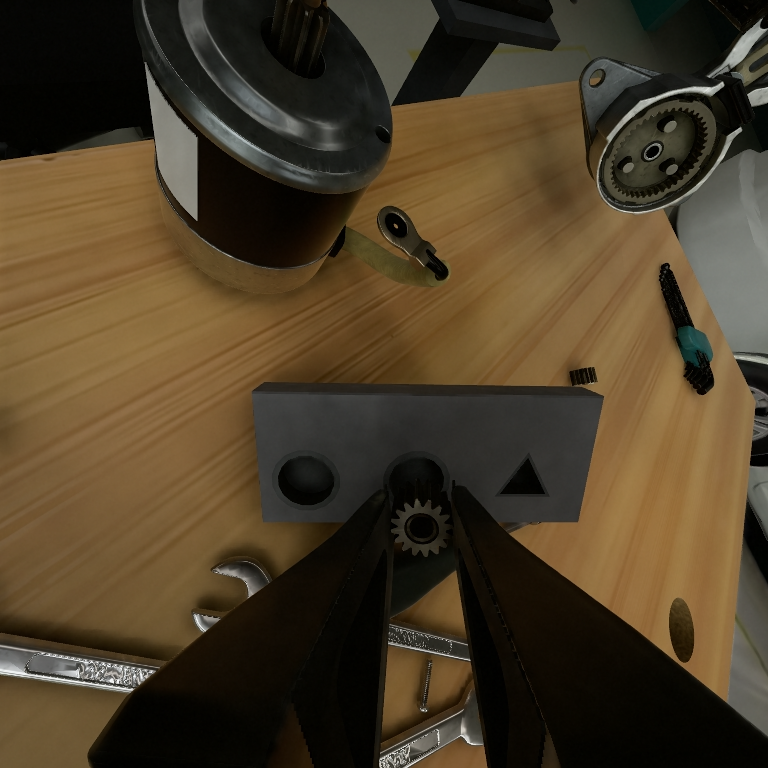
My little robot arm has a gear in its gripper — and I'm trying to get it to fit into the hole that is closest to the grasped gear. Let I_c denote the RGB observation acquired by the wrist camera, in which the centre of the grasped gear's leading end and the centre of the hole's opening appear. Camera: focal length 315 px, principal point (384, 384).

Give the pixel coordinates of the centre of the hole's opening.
(416, 481)
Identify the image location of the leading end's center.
(421, 504)
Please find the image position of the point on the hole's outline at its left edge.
(389, 487)
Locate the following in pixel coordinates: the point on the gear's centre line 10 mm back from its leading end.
(421, 522)
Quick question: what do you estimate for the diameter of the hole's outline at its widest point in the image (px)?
55 px
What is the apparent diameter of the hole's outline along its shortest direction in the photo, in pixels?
48 px
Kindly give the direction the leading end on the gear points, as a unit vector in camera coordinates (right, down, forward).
[0.12, -0.18, 0.98]
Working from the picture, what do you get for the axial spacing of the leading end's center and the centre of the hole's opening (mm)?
13.3 mm
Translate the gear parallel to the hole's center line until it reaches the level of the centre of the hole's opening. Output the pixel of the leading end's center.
(416, 481)
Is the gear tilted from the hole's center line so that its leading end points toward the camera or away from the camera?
Away
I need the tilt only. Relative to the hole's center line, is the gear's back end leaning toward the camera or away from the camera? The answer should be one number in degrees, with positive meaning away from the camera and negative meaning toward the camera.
-6
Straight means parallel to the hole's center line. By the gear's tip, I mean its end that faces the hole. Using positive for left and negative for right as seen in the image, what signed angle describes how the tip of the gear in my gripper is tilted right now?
-7°
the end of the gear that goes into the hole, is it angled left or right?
right
